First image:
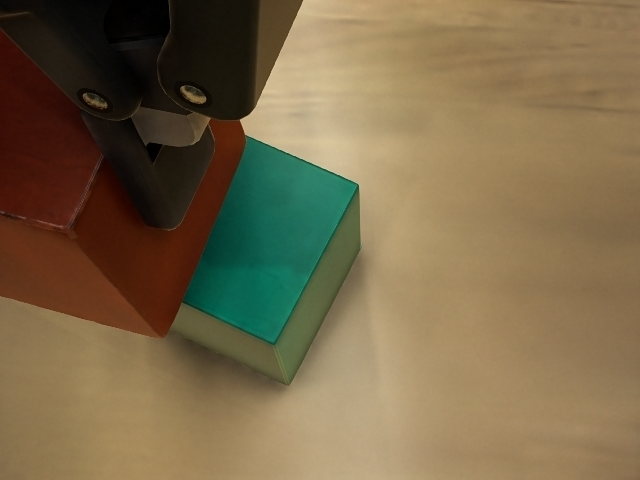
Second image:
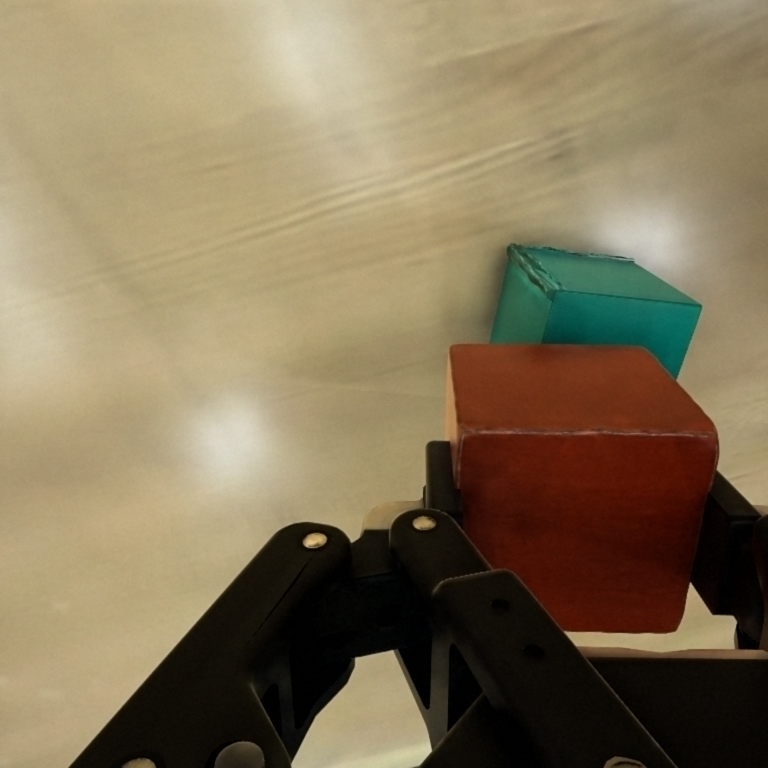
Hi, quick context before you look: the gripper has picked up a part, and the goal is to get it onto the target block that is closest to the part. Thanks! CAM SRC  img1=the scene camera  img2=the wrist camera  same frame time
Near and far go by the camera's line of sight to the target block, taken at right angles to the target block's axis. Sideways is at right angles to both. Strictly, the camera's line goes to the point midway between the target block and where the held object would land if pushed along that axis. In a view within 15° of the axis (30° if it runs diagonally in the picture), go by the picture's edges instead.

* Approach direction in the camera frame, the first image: [0.04, 0.36, 0.93]
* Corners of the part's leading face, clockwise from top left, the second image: (447, 342), (644, 343), (618, 507), (441, 504)

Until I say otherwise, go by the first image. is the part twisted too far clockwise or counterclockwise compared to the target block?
counterclockwise
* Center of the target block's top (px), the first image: (232, 222)

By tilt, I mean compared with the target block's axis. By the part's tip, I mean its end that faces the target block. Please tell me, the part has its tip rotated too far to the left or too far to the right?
Too far to the right.

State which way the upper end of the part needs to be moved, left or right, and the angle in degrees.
Right, 5 degrees
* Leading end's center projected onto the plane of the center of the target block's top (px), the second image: (522, 407)
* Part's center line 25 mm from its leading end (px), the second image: (554, 476)
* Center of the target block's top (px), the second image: (606, 370)
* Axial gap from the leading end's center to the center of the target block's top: 13 mm
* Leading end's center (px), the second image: (537, 429)

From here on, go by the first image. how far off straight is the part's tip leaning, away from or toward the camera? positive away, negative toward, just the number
-8°

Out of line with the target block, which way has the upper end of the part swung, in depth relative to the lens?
Away from the lens
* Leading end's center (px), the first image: (108, 213)

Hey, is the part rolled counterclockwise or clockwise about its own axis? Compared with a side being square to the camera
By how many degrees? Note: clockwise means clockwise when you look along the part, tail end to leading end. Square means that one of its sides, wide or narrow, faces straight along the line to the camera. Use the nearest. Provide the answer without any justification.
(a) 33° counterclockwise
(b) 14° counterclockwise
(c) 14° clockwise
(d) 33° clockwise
a
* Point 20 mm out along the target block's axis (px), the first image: (221, 188)
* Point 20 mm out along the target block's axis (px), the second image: (638, 401)
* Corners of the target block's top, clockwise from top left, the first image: (193, 109), (361, 183), (275, 347), (100, 263)

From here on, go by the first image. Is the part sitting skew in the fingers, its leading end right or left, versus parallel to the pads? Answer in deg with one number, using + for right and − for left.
0
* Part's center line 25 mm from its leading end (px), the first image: (63, 156)
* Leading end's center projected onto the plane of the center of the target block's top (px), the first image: (121, 234)

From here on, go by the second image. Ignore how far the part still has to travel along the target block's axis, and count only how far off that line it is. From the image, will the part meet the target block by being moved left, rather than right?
No
